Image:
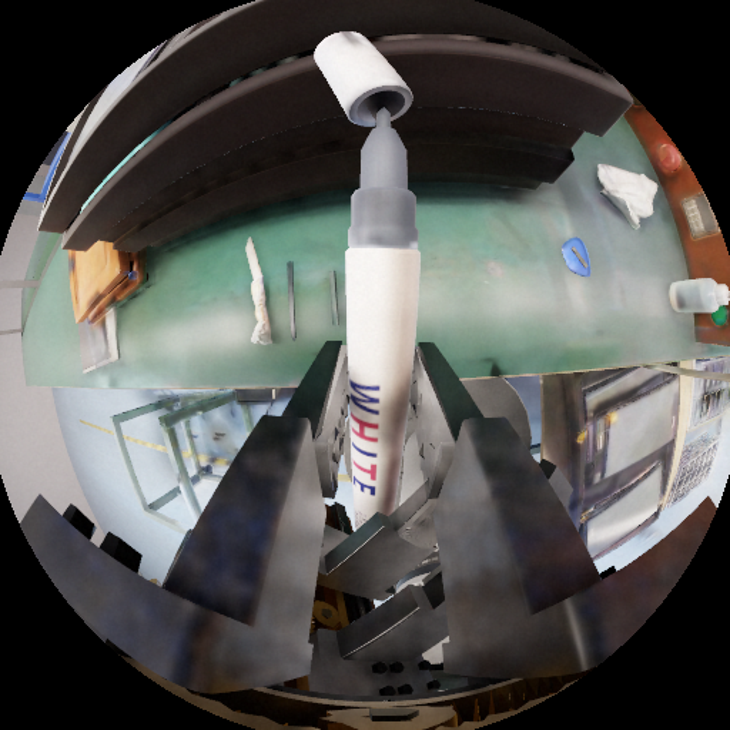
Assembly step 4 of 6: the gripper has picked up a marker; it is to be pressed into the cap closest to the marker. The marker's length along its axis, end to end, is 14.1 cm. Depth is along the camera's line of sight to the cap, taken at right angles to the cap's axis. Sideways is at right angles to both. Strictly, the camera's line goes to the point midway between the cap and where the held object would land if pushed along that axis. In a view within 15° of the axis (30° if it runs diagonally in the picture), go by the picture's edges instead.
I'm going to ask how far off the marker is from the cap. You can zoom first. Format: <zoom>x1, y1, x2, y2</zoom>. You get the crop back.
<zoom>300, 40, 500, 240</zoom>
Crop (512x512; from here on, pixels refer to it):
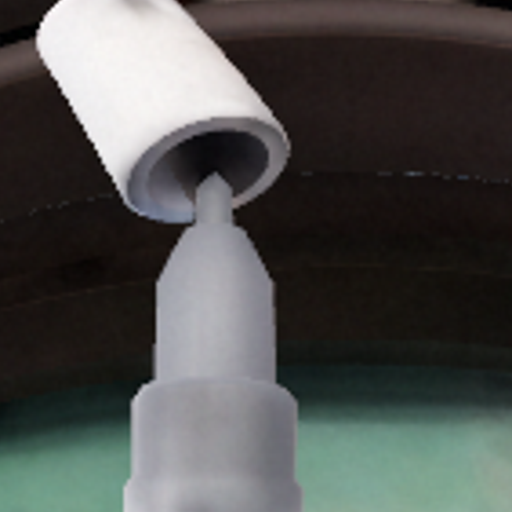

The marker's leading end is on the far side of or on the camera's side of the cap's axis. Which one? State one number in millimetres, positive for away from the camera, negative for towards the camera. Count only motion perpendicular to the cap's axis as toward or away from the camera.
0

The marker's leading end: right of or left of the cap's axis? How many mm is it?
0 mm

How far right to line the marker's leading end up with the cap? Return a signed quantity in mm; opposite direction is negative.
0

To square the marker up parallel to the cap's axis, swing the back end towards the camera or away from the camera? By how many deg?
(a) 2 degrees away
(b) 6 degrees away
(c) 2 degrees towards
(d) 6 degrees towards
d

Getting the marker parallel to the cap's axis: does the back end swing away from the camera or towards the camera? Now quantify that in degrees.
Towards, 6 degrees

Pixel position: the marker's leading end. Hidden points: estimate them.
(214, 174)

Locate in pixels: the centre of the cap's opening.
(208, 172)

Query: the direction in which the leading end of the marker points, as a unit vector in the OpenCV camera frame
[0.00, -0.89, -0.45]

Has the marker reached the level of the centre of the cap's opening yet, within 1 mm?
Yes

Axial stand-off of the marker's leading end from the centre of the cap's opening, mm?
0 mm

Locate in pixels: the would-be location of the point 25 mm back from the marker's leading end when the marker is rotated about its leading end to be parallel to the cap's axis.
(335, 400)

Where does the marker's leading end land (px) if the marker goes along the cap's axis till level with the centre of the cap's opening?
(212, 172)
